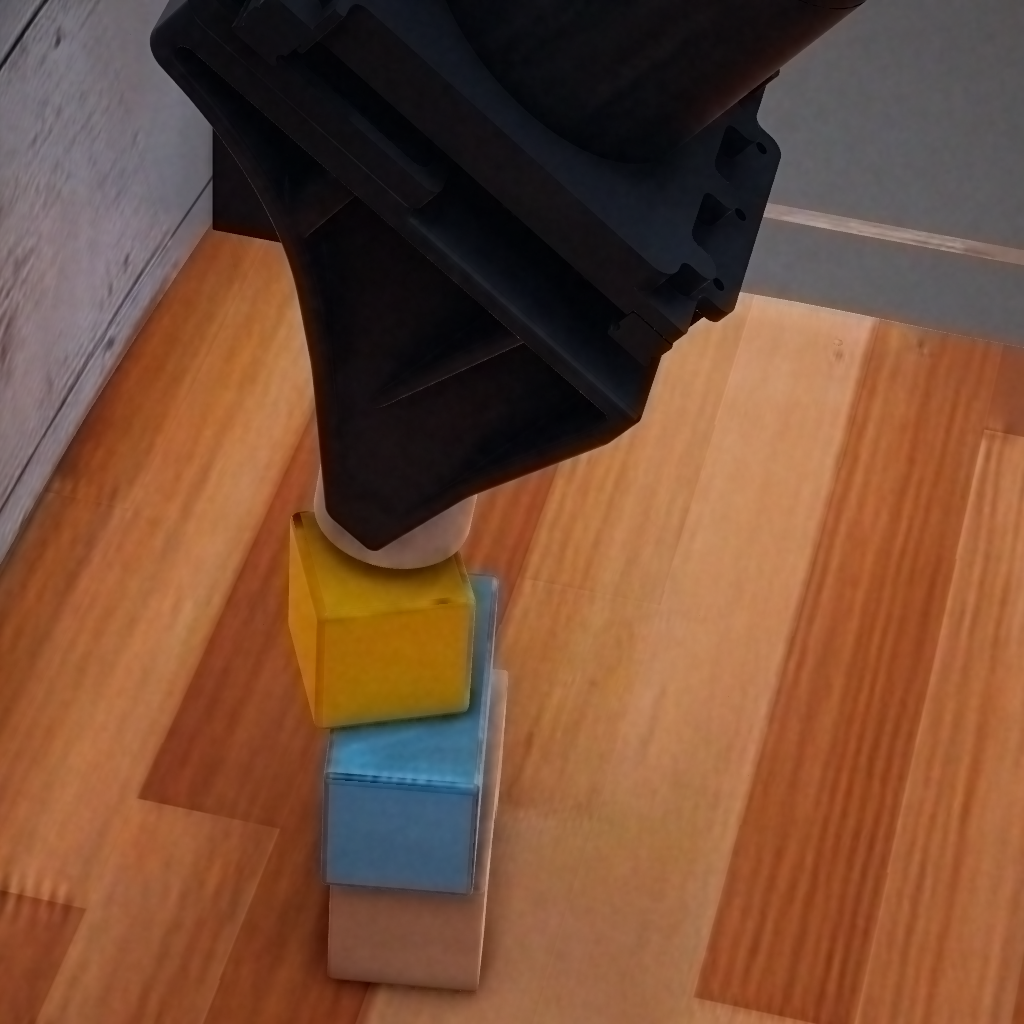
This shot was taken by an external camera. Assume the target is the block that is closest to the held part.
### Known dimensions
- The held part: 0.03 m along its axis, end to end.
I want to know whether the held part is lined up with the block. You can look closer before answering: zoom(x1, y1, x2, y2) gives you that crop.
zoom(200, 350, 610, 760)
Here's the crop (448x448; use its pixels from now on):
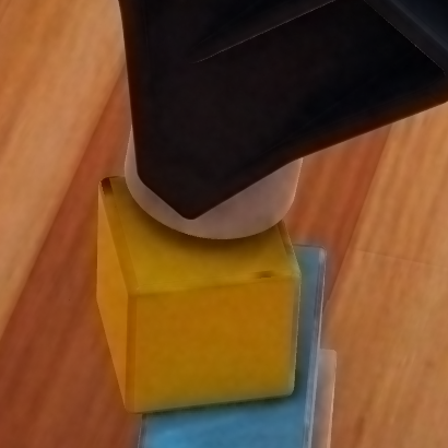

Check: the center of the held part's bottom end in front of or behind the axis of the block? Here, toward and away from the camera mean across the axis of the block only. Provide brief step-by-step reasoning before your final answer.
Lower end at (209, 182), block at (199, 222)
Gap along the axis ≈ 4.2 mm
Pushed straight on, it lands at (208, 200)
Its miss has a component of 22.5 px away from the viewer
Scale that way ≈ 3.93 px/mm
Offset = 22.5 / 3.93 = 5.7 mm
Final answer: Behind

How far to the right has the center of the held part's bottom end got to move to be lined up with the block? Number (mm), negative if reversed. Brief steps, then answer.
Lower end at (209, 182), block at (199, 222)
Gap along the axis ≈ 4.2 mm
Pushed straight on, it lands at (208, 200)
Its miss has a component of 8.4 px to the right
Scale that way ≈ 5.94 px/mm
Offset = 8.4 / 5.94 = 1.4 mm
Final answer: -1.4

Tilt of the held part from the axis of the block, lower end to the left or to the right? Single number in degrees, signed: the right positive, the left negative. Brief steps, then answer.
Lower end at (209, 182)
10 mm back along its center line: (217, 138)
If it were straight, that would be at (211, 136)
The difference has a component of 6.7 px to the right
At about 6.0 px/mm, that's 6.7 / 6.0 = 1.1 mm
Its back end leans asin(1.1 / 10) = 6° that way, so its lower end points to the left
Final answer: -6

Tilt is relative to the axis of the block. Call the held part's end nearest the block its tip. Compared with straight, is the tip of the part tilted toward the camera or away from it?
The tip is tilted 2° away from the camera.

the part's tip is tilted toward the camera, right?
no

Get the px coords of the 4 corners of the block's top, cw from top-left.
(97, 174), (265, 156), (303, 272), (129, 292)

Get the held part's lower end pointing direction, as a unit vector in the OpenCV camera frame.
[-0.17, 0.73, 0.67]
